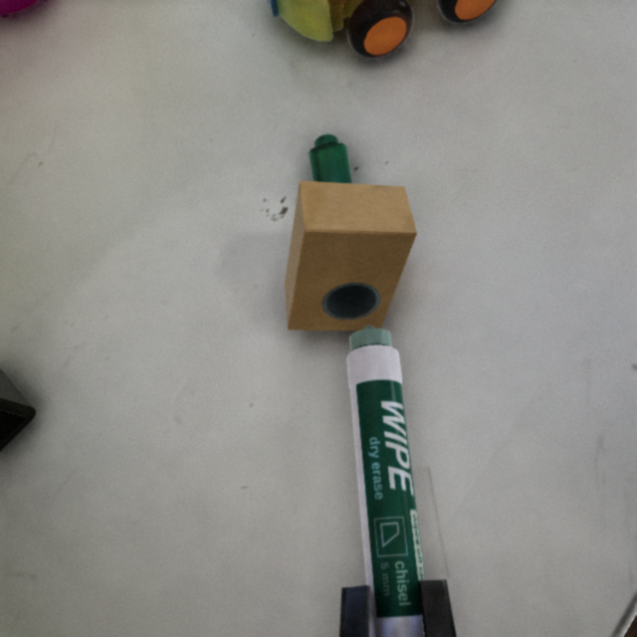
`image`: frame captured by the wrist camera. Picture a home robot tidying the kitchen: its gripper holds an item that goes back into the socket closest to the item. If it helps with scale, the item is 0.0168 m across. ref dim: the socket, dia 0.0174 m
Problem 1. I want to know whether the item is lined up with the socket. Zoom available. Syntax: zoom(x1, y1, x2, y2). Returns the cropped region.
zoom(200, 160, 530, 490)
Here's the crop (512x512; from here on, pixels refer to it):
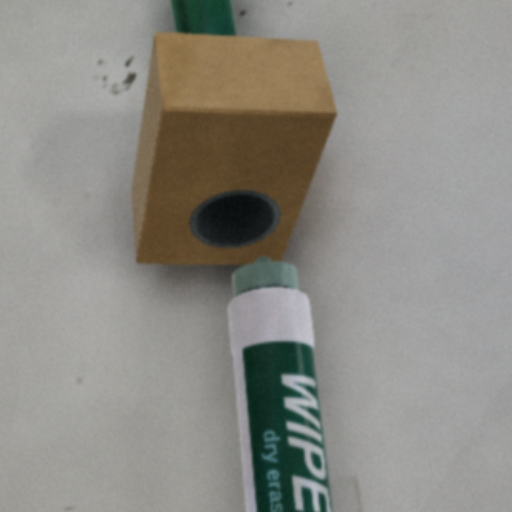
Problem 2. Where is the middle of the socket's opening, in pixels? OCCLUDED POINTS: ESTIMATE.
(235, 220)
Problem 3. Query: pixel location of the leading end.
(262, 257)
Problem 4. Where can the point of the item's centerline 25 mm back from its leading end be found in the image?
(274, 371)
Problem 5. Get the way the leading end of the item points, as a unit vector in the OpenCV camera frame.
[-0.06, -0.91, 0.42]
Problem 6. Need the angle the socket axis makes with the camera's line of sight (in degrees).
51.9
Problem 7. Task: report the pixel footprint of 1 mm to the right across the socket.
4.6
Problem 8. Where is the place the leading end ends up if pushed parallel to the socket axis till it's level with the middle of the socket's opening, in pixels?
(255, 217)
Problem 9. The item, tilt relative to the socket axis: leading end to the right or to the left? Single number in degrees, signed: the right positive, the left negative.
+3.5
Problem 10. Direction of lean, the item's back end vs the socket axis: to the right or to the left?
Left
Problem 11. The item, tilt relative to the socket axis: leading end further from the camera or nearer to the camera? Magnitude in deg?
11.9 deg nearer
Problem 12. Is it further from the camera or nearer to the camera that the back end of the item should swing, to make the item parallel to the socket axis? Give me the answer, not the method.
Nearer
